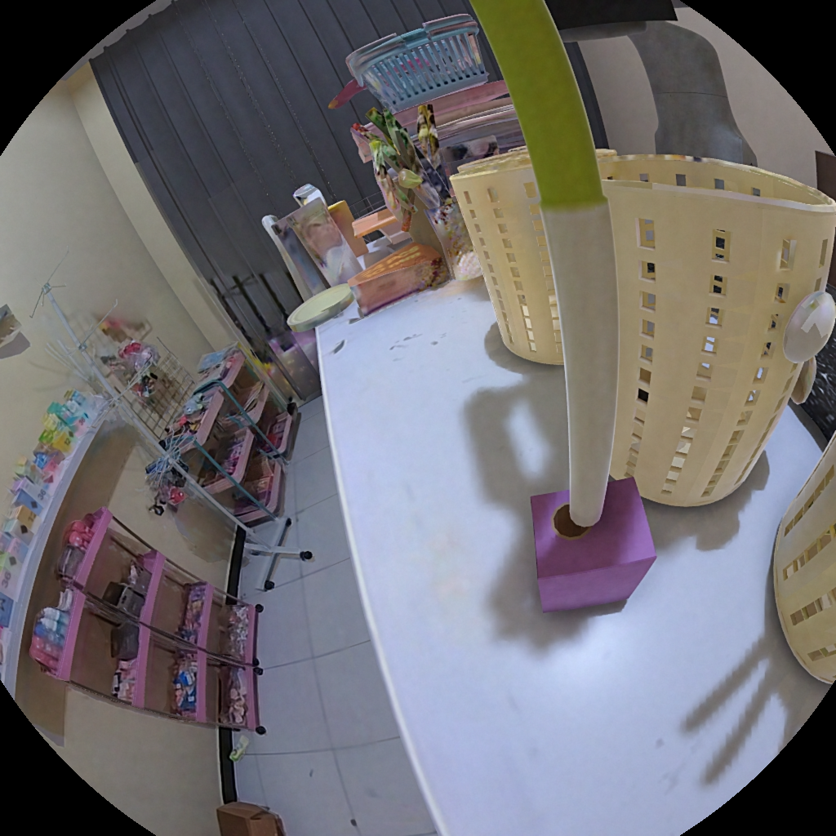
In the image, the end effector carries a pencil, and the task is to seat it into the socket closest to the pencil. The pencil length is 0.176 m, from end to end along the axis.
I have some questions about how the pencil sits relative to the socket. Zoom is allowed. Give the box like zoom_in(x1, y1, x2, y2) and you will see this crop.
zoom_in(510, 420, 680, 590)
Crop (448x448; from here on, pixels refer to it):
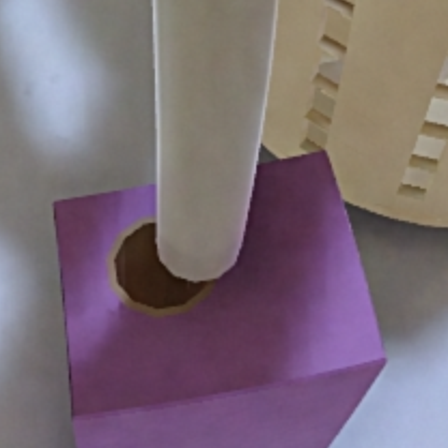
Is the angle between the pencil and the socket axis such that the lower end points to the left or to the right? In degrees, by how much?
0°
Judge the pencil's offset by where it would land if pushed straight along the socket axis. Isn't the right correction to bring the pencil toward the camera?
No
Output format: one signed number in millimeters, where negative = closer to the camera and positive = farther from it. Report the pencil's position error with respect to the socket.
-1.1
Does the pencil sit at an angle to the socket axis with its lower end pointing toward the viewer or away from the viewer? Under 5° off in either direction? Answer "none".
none
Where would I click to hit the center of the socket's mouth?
x=163, y=263
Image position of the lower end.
x=197, y=251
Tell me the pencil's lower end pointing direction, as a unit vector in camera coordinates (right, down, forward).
[0.33, 0.71, 0.62]
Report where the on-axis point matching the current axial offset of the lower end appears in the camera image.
x=164, y=239
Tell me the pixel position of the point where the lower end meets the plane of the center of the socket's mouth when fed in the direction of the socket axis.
x=195, y=275
